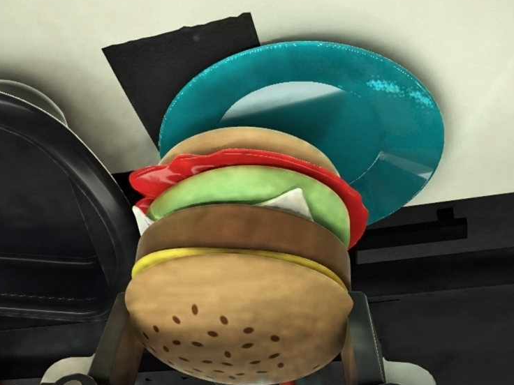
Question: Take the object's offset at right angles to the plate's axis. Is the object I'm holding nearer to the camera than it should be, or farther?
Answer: It's nearer than it should be.
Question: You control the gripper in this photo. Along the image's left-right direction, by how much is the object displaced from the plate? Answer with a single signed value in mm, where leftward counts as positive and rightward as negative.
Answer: +17.1 mm
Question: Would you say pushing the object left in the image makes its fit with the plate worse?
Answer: Yes
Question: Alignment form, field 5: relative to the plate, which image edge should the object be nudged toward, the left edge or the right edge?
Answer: Right edge
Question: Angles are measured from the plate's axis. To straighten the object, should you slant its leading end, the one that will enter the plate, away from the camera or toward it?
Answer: away
